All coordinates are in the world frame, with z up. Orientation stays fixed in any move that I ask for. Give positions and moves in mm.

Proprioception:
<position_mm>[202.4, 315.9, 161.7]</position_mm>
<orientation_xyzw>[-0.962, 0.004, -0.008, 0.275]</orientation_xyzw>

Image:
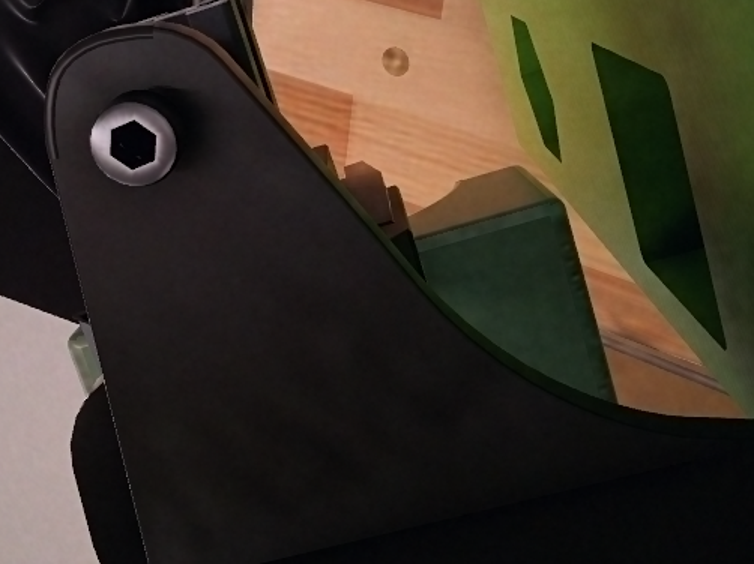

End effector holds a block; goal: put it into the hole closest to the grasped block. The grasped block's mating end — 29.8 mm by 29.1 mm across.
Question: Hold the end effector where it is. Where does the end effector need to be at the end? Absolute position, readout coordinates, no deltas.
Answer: [202.4, 315.9, 161.7]
